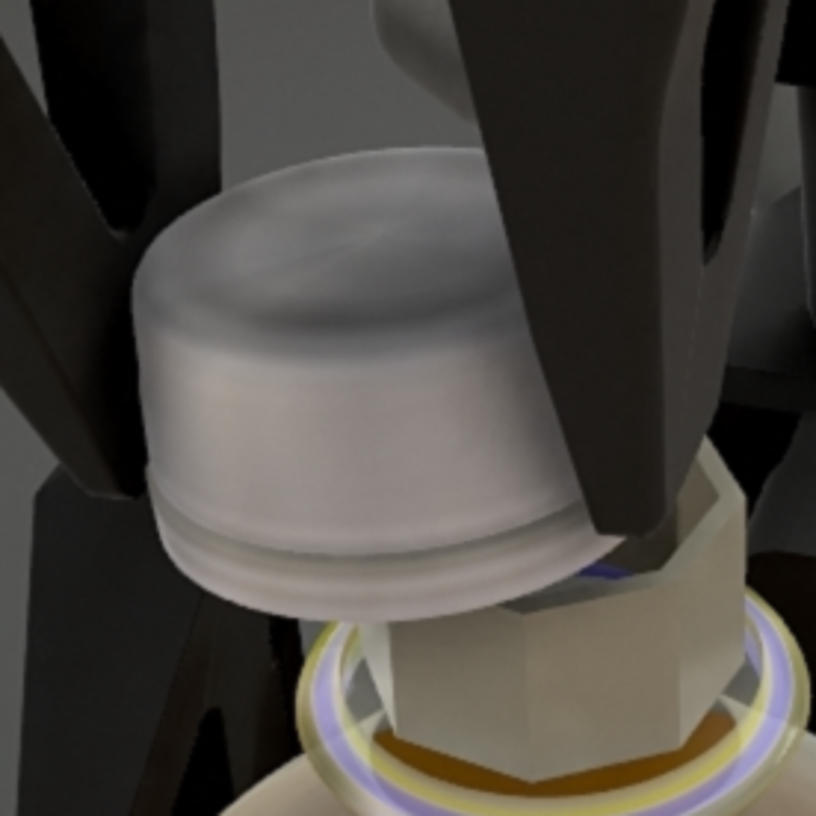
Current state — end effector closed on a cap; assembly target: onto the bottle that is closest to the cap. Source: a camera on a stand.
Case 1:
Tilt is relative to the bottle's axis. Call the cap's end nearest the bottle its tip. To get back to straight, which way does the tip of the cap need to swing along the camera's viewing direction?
Away from the camera
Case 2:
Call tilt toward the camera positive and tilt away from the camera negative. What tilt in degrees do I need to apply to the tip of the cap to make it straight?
-6°
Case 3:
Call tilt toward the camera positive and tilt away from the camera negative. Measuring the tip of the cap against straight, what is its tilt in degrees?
+6°
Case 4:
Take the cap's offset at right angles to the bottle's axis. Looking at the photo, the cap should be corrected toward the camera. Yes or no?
No
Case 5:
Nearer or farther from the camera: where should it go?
farther
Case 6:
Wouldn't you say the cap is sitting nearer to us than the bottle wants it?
Yes
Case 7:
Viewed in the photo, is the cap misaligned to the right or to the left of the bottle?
Left
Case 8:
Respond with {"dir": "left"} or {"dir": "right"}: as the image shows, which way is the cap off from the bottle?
{"dir": "left"}
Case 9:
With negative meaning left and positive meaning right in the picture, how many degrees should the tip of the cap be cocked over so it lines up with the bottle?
-3°
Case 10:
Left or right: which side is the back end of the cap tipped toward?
Left
